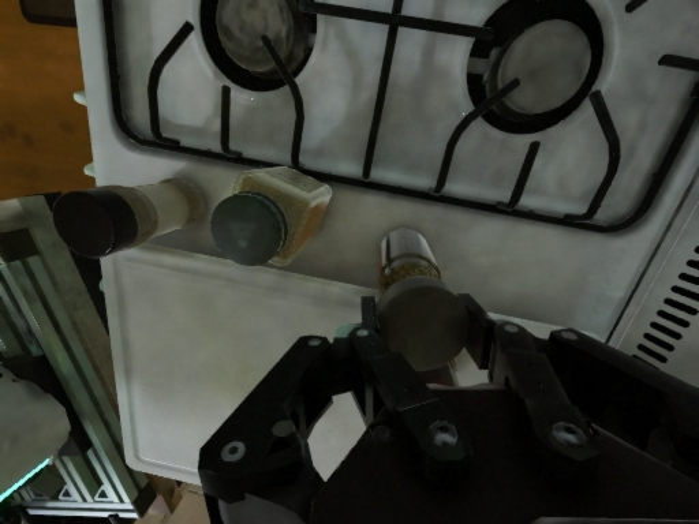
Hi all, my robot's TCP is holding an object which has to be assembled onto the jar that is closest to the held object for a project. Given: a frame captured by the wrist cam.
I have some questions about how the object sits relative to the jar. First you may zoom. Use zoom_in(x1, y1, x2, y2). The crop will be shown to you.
zoom_in(330, 170, 530, 370)
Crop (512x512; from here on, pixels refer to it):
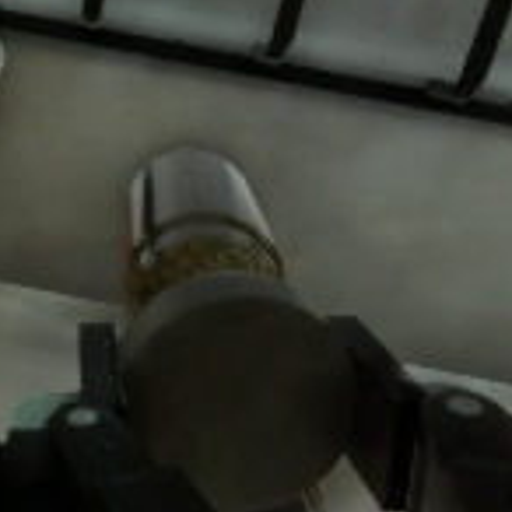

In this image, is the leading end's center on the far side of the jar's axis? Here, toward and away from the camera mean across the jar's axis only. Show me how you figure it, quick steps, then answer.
Leading end at (223, 378), jar at (205, 307)
Gap along the axis ≈ 44.0 mm
Pushed straight on, it lands at (206, 290)
Its miss has a component of 16.9 px towards the camera
Scale that way ≈ 3.65 px/mm
Offset = 16.9 / 3.65 = 4.6 mm
Final answer: No

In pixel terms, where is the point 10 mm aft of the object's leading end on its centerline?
(234, 402)

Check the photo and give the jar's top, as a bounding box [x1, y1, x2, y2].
[127, 234, 285, 376]

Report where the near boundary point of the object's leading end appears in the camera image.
(203, 272)

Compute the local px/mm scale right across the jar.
4.0

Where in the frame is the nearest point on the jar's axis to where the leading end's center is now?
(222, 399)

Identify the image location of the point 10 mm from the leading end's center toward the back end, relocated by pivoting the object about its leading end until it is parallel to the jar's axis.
(228, 404)

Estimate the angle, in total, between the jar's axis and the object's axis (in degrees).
7 deg
